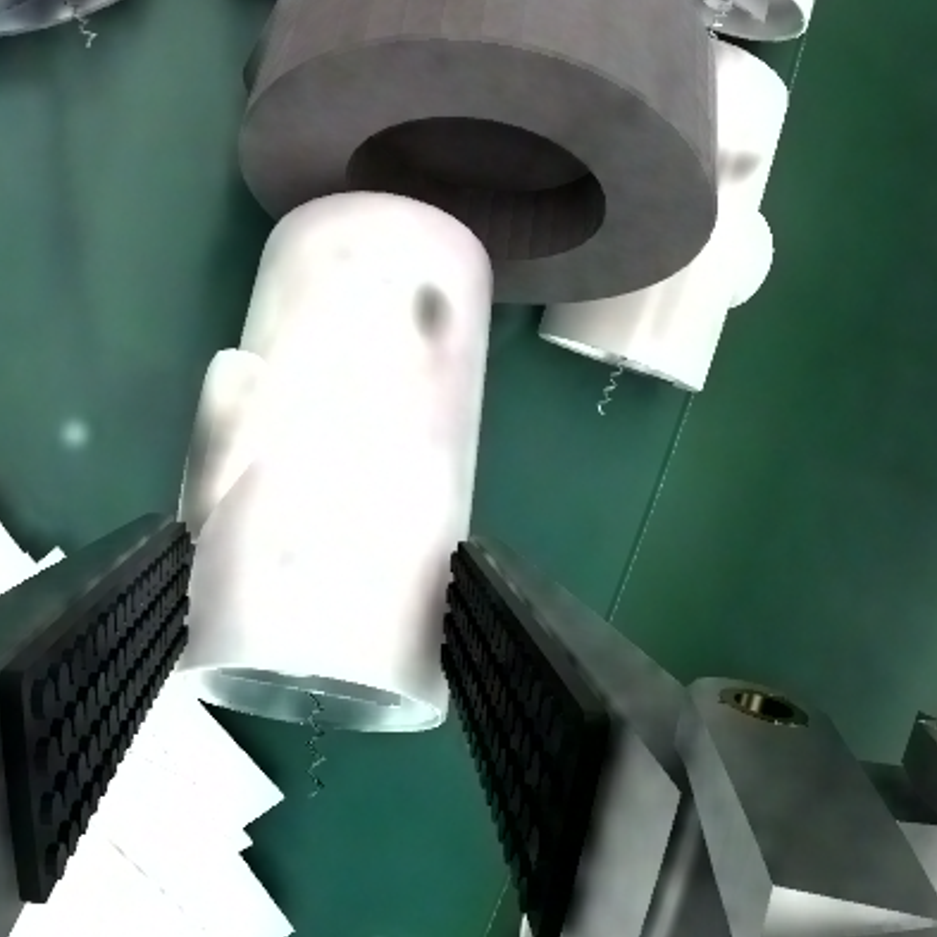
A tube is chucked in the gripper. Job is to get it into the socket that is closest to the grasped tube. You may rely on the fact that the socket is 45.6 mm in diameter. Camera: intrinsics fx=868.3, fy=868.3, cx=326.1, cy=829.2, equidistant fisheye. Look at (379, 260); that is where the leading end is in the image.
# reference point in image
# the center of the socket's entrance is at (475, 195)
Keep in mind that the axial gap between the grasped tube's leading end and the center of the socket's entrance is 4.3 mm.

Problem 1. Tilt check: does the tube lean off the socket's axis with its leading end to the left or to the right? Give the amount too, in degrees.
1° left

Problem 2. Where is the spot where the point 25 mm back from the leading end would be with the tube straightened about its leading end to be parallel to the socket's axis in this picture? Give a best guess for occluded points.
(359, 368)

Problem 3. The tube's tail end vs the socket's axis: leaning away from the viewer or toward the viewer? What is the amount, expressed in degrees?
10° toward

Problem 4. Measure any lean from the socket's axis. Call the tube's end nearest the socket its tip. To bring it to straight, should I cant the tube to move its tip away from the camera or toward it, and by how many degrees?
Tip toward the camera, 10°

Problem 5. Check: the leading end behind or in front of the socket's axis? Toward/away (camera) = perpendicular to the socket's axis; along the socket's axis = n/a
behind

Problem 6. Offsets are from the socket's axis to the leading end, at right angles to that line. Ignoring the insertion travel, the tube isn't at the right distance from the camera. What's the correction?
Bring it closer to the camera.

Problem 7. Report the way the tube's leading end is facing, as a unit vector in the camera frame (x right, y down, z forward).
[0.15, -0.99, 0.05]

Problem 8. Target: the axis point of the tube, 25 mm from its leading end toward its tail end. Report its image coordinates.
(363, 358)

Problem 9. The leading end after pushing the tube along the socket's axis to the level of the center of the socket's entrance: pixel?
(382, 243)

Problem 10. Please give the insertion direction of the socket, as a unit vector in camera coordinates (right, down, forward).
[0.17, -0.98, -0.13]

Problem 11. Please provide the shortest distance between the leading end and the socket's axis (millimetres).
27.6
